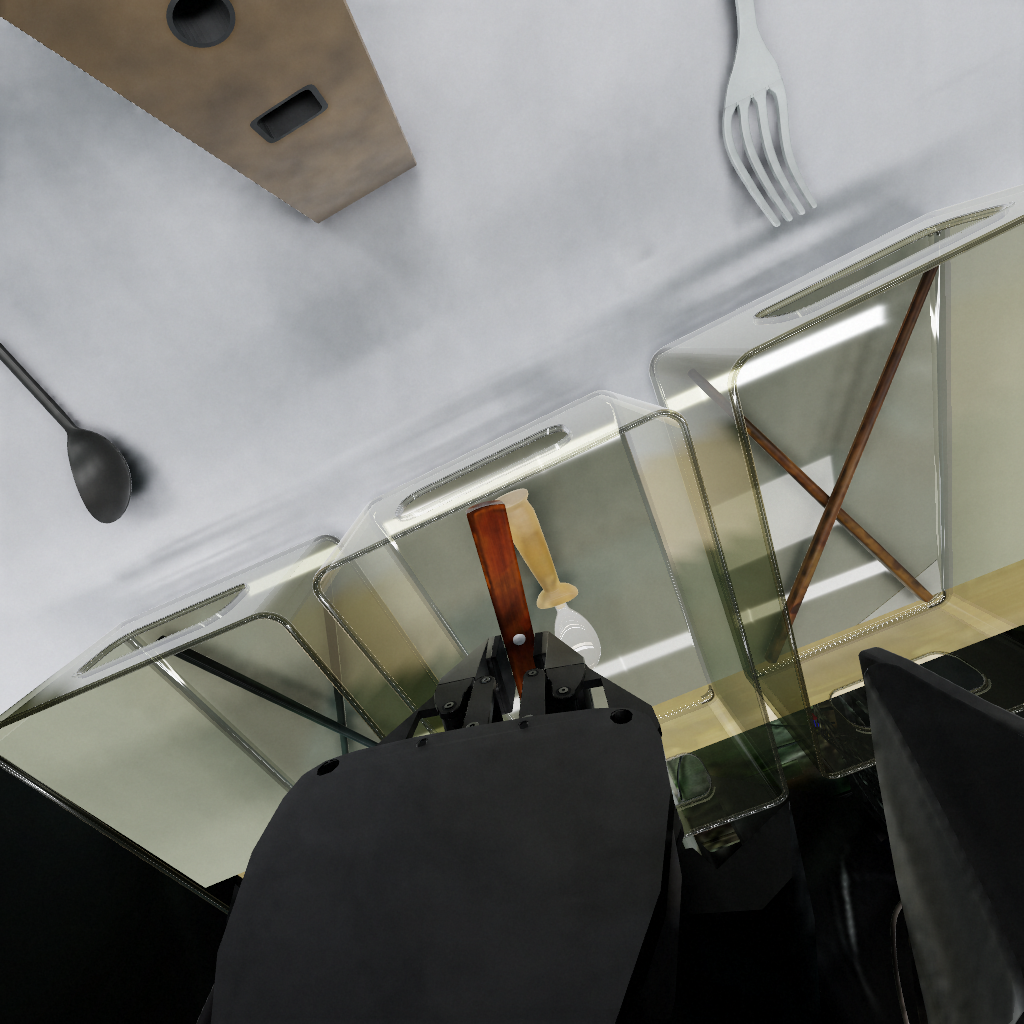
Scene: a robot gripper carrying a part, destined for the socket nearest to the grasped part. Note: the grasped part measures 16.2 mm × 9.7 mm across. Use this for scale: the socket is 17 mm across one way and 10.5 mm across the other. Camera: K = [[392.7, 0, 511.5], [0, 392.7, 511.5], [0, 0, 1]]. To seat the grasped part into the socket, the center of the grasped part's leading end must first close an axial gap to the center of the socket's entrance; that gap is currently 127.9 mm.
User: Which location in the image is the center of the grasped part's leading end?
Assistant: (484, 504)
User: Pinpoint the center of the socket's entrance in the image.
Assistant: (290, 115)
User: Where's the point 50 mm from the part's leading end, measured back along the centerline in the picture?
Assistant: (511, 611)
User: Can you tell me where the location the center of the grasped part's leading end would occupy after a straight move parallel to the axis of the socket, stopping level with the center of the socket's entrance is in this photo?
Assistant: (284, 133)
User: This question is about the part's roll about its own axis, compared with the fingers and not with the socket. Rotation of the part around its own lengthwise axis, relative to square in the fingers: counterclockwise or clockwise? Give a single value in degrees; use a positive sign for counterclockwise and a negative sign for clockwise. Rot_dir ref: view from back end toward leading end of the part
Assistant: -10
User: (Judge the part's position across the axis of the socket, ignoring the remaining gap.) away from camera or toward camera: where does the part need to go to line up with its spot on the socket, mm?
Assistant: toward camera, 5.6 mm
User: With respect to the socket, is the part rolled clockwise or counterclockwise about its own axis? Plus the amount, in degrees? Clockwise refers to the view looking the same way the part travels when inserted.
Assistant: Clockwise, 9°
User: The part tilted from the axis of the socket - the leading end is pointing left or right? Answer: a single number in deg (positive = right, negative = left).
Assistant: +14
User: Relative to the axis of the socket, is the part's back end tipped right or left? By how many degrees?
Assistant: Left, 14°
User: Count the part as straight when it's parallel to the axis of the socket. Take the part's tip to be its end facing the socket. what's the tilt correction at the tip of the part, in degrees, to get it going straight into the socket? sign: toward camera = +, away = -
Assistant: +8°
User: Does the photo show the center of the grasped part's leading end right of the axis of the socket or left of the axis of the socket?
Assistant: Left
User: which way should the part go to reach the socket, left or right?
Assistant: right
